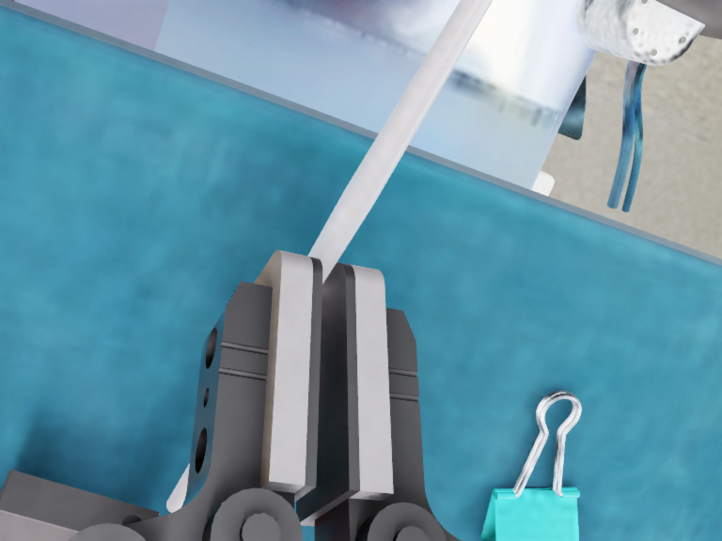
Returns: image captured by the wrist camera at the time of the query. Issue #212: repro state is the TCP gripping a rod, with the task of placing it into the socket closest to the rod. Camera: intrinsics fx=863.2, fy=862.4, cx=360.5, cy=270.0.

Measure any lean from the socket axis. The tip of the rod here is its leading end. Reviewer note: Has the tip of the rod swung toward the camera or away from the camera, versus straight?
The tip has swung 12° away from the camera.
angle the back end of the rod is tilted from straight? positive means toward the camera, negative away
+12°
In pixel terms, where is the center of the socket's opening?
(132, 524)
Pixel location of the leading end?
(174, 506)
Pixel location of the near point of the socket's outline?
(127, 532)
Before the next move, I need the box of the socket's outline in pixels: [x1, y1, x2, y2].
[122, 515, 142, 533]
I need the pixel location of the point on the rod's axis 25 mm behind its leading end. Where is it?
(200, 462)
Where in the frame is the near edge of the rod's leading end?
(170, 513)
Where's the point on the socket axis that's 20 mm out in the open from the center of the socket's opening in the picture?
(156, 478)
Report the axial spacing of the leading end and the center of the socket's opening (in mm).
14
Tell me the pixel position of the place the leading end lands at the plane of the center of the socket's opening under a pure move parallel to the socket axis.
(157, 536)
